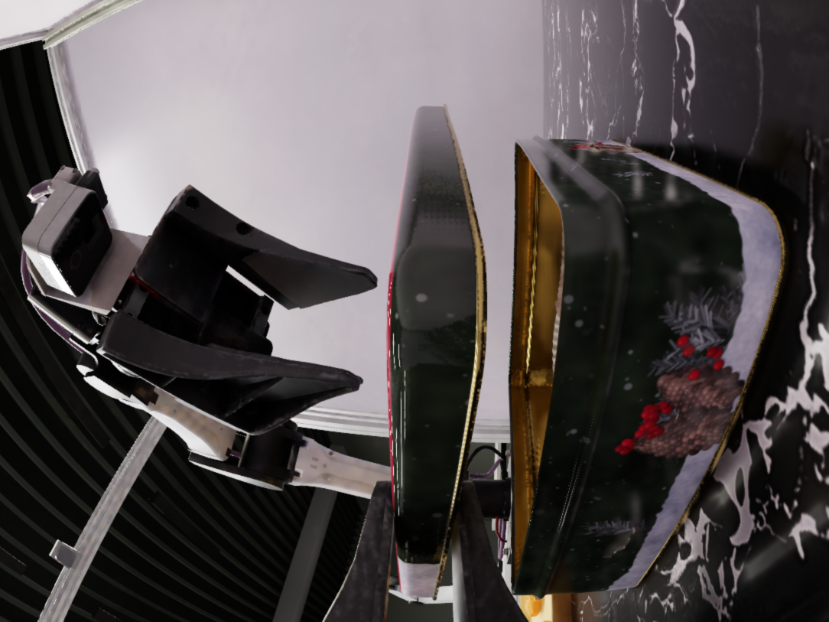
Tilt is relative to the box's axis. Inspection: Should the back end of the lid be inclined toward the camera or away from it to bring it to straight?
The back end should be inclined 9° away from the camera.
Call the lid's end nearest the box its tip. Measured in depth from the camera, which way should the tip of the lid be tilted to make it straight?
Toward the camera
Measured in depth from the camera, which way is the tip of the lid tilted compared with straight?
Away from the camera
